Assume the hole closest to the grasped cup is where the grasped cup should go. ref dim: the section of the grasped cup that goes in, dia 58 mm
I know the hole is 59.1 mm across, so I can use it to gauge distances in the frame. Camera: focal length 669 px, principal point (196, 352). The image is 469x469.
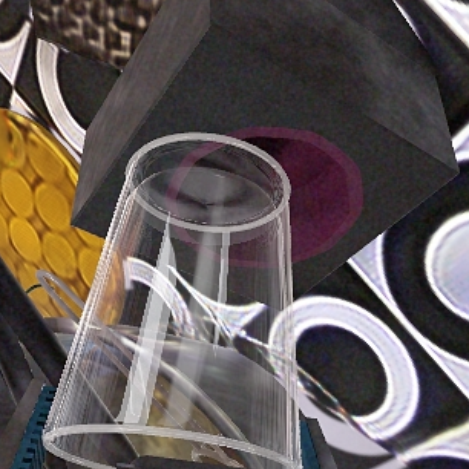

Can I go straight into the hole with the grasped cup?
Not yet. Swing the grasped cup's back end 6 deg to the right and 12 deg toward the viewer, pivoting on its leading end. Move the grasped cup 18.1 mm to the right and 16.3 mm away from the viewer. Then slide it straight in.
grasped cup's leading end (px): (207, 185)
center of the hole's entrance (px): (263, 206)
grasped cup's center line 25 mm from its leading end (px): (198, 255)
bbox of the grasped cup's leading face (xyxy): [126, 131, 290, 228]
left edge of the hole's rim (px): (175, 207)
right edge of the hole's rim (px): (352, 204)
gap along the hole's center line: 6.5 mm
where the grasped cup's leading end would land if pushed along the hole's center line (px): (208, 170)
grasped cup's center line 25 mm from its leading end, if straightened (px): (206, 246)
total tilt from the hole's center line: 13 deg
